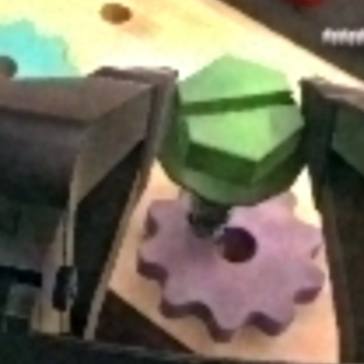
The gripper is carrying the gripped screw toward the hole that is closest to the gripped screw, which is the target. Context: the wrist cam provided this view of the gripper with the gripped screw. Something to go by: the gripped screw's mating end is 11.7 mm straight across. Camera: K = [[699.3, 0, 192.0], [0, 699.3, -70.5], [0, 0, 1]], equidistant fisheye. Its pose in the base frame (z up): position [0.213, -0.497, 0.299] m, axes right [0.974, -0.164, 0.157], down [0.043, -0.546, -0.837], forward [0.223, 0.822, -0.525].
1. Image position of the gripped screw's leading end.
[205, 222]
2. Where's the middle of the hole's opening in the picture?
[236, 244]
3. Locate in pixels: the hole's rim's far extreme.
[241, 227]
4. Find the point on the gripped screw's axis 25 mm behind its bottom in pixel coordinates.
[217, 179]
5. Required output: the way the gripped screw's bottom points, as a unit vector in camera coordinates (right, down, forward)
[-0.10, 0.75, 0.66]
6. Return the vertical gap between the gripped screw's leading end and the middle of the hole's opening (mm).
4
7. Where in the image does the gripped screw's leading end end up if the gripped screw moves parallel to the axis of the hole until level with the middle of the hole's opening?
[202, 229]
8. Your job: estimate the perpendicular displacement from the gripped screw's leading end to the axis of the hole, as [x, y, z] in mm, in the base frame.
[8.2, -5.8, 0.0]
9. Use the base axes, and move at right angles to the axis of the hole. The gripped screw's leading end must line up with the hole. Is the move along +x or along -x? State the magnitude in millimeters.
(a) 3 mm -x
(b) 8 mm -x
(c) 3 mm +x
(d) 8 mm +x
d
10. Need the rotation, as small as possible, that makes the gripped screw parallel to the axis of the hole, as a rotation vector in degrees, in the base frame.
[-9, 5, 0]
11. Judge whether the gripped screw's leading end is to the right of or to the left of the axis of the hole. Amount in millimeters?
10 mm left
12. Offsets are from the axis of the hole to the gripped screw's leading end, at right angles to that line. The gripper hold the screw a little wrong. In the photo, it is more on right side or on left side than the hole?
Left side
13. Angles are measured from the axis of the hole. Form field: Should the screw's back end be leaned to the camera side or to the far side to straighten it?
The back end should be leaned 10° to the far side.
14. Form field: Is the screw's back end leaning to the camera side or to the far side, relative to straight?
The back end leans 10° to the camera side.
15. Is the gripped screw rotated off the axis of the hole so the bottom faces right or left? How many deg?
0 degrees
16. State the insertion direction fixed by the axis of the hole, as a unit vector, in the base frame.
[0.00, 0.00, -1.00]
